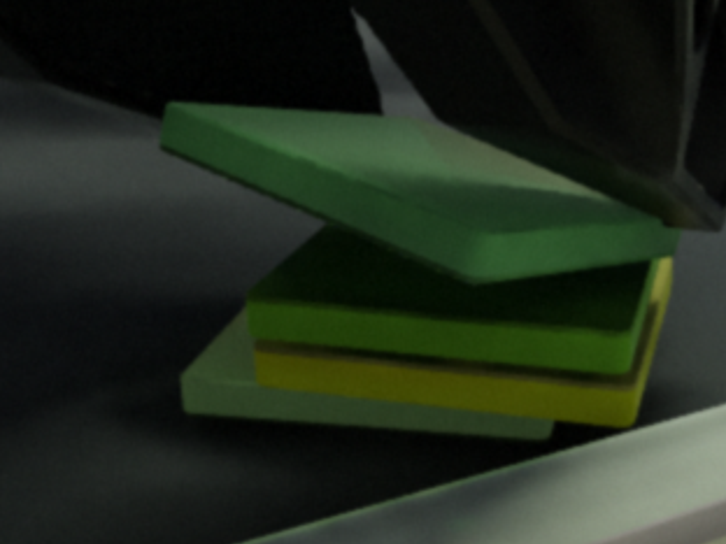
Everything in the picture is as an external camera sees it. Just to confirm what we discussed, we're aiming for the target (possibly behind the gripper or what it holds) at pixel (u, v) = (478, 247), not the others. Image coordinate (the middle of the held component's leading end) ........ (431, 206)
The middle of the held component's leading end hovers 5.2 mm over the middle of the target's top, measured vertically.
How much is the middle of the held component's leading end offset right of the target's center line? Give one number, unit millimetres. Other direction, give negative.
-3.4
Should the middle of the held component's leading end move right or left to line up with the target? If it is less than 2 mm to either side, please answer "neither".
right
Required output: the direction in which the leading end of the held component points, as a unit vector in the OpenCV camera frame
[-0.25, 0.93, 0.25]
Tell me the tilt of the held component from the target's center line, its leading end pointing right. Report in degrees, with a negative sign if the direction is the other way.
-13
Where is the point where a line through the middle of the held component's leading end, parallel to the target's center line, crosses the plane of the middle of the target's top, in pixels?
(432, 275)
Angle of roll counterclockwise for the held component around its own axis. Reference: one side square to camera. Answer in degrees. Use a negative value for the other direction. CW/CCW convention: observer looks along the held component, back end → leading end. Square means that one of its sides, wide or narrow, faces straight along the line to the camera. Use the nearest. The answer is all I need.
-35
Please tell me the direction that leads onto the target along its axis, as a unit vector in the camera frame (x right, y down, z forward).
[-0.03, 0.93, 0.37]
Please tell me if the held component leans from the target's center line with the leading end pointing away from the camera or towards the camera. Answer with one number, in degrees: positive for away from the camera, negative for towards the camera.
-5
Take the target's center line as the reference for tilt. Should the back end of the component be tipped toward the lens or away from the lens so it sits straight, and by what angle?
Toward the lens, 5°
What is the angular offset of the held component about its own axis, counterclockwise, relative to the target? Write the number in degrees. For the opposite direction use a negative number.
-23
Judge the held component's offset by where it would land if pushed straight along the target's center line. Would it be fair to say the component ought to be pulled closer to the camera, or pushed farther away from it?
pushed
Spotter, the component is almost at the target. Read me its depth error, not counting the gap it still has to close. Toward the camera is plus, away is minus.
+6.0 mm
